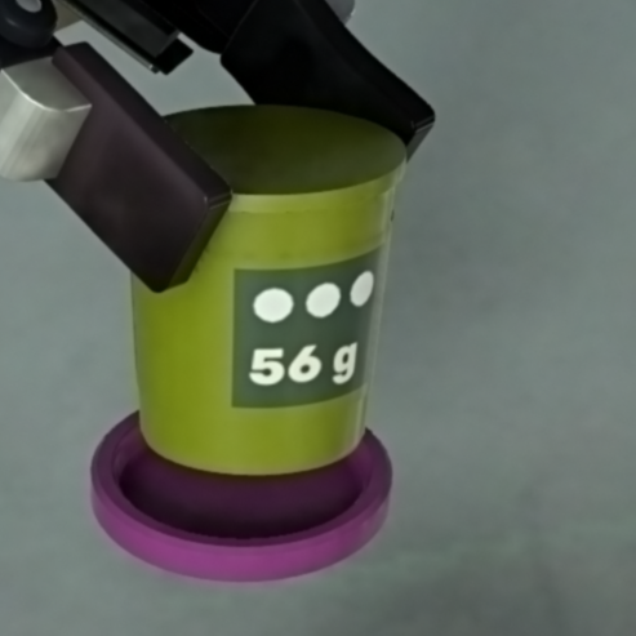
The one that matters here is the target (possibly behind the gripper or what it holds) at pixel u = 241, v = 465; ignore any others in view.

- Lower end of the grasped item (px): [252, 435]
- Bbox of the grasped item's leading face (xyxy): [140, 395, 364, 476]
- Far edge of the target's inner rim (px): [242, 395]
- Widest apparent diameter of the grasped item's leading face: 224 px
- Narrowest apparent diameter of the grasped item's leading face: 82 px
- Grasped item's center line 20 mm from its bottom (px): [253, 321]
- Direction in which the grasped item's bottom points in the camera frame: [-0.02, 0.93, 0.38]
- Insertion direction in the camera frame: [-0.02, 0.83, 0.56]
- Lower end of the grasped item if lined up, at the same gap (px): [242, 430]
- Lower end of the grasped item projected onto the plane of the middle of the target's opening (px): [252, 469]
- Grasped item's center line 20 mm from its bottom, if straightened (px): [253, 332]

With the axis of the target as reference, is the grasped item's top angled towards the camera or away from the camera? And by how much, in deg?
12 degrees away

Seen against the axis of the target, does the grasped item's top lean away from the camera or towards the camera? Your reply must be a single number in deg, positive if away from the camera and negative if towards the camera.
12

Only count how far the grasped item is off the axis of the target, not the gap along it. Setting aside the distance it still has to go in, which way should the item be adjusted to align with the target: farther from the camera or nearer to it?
Farther

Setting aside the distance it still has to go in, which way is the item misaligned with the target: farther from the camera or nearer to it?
Nearer
